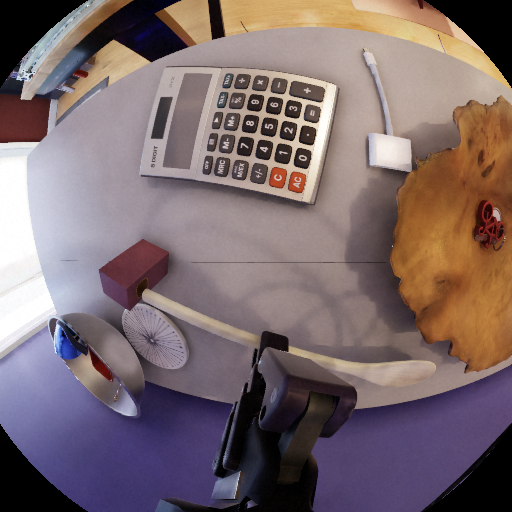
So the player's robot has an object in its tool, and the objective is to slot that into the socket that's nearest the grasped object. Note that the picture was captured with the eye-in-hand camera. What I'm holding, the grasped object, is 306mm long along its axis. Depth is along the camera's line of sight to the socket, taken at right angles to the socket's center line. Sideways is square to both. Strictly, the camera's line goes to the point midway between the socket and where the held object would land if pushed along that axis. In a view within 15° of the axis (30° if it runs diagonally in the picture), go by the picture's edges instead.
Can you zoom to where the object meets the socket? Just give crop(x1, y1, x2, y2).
crop(90, 240, 190, 340)
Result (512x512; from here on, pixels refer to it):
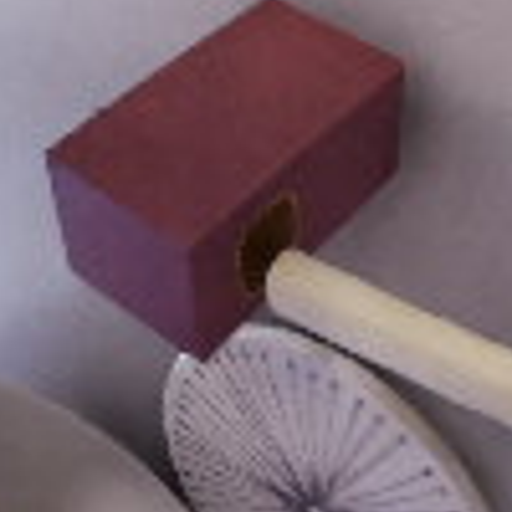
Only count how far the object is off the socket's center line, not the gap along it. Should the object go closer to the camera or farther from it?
Farther
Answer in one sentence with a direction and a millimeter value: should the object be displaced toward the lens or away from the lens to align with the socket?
It should be displaced 4.3 mm away from the lens.
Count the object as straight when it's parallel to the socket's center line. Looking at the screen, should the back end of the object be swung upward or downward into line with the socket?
downward
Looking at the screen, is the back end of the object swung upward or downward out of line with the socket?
upward
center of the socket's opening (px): (268,246)
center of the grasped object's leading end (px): (278,277)
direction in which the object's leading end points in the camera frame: [-0.94, -0.33, 0.01]
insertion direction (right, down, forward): [-0.91, -0.40, 0.06]
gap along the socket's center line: 6.6 mm
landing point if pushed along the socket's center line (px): (248,259)
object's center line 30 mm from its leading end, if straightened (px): (428,364)
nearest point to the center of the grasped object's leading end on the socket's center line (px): (298,264)
